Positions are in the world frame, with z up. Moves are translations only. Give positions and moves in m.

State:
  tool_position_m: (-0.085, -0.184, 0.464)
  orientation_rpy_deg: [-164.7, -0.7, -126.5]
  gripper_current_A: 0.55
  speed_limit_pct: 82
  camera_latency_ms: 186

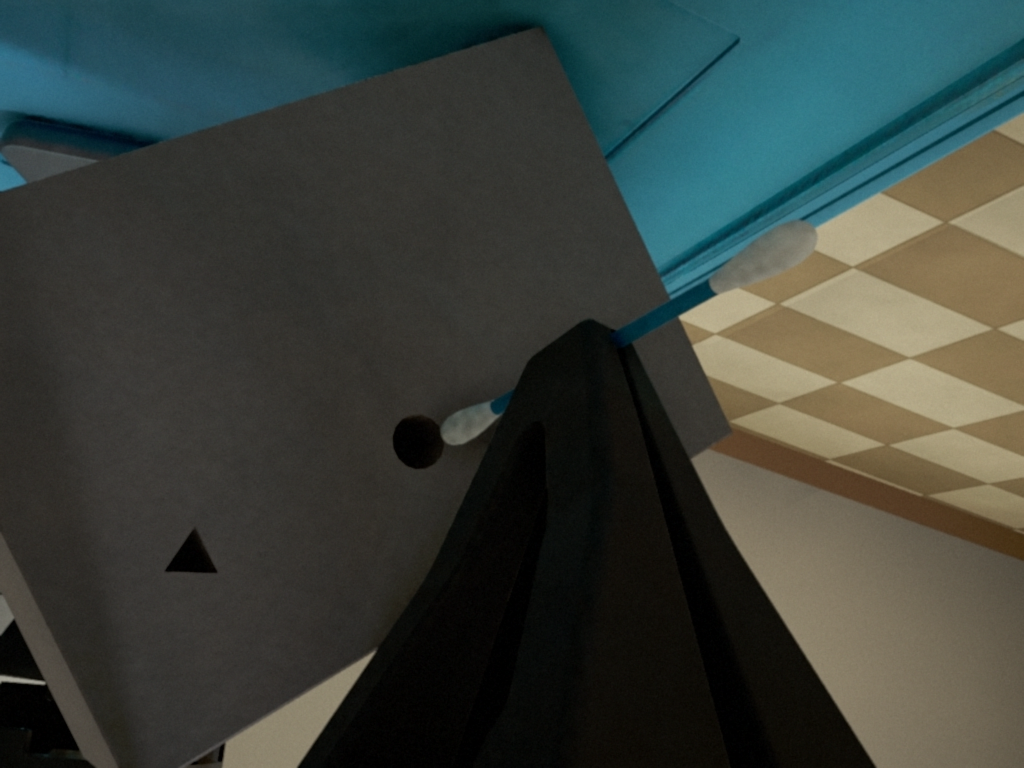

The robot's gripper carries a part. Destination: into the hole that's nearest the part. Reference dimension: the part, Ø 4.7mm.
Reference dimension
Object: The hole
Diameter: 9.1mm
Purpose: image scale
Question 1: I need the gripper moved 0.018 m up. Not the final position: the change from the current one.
(0.000, 0.000, 0.018)
